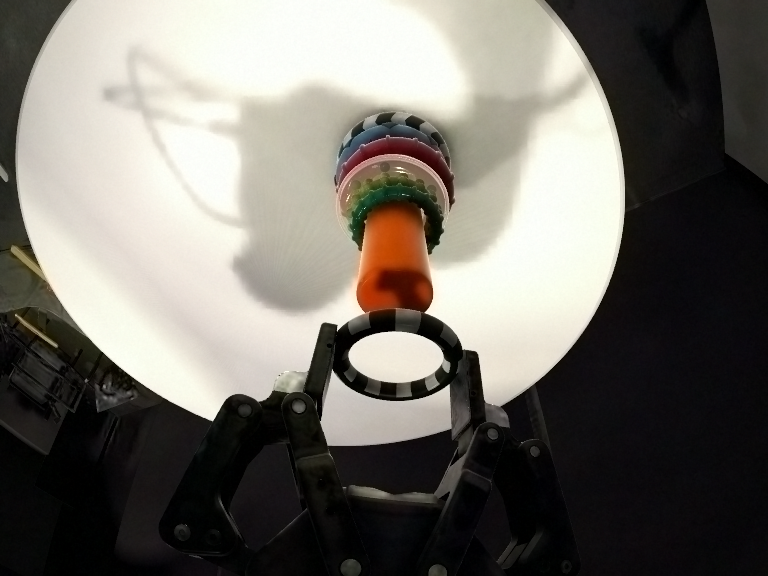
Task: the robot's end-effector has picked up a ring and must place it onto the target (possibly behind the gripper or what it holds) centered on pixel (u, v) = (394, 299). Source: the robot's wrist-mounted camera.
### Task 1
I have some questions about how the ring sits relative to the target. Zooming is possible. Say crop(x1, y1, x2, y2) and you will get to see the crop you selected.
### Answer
crop(290, 230, 500, 440)
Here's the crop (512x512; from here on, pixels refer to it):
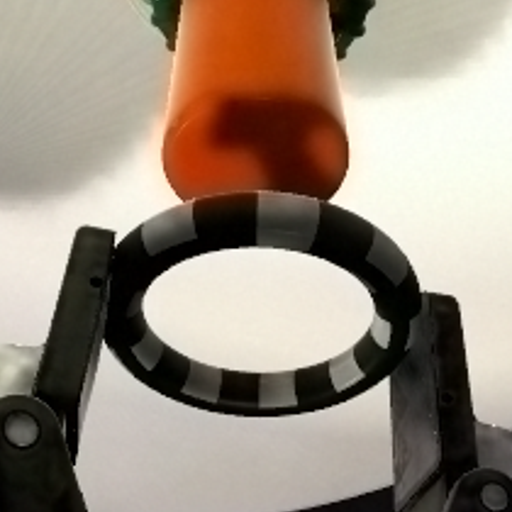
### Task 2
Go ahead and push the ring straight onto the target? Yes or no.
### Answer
Yes. It's lined up and straight, so push it straight on.
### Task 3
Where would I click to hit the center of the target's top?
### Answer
[255, 170]
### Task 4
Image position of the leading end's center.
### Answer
[258, 297]
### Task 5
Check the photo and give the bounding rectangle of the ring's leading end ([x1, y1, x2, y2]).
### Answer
[105, 185, 412, 383]
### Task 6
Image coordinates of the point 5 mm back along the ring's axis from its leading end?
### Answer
[258, 318]
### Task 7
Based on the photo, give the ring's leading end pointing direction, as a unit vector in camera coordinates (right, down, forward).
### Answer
[0.04, -0.64, 0.76]
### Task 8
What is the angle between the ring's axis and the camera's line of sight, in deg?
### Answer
50°
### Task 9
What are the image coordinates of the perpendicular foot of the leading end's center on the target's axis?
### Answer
[255, 291]
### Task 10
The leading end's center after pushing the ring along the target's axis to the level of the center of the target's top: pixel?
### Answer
[257, 176]
